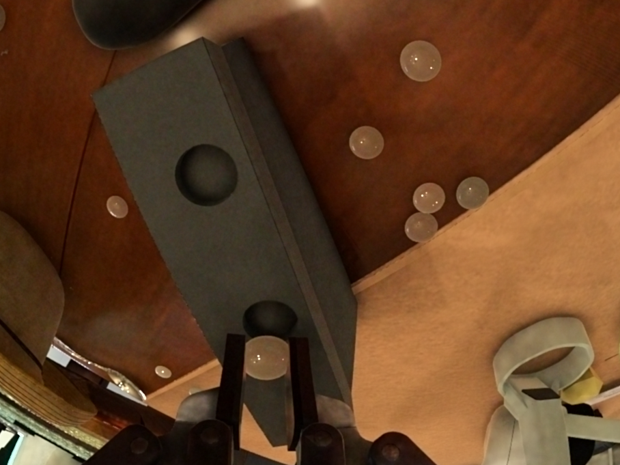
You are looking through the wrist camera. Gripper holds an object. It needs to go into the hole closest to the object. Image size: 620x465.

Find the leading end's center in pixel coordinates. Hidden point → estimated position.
(266, 351)
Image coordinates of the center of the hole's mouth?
(270, 323)
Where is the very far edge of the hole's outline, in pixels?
(267, 344)
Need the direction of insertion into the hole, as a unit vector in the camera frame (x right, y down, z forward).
[0.08, -0.34, 0.94]
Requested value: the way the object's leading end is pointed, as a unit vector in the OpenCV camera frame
[0.01, -0.35, 0.93]
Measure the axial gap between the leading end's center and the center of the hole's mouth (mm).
13 mm
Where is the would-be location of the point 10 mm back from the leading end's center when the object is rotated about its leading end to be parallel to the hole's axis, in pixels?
(263, 369)
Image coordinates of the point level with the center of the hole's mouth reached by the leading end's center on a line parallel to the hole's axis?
(269, 330)
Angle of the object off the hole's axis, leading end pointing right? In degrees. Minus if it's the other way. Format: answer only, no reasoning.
-4
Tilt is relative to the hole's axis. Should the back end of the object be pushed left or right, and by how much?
Left, 4°
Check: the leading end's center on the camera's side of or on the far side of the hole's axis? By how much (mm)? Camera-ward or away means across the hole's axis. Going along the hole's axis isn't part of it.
Far side, 4 mm
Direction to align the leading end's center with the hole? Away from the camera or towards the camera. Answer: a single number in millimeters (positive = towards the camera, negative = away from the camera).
+4
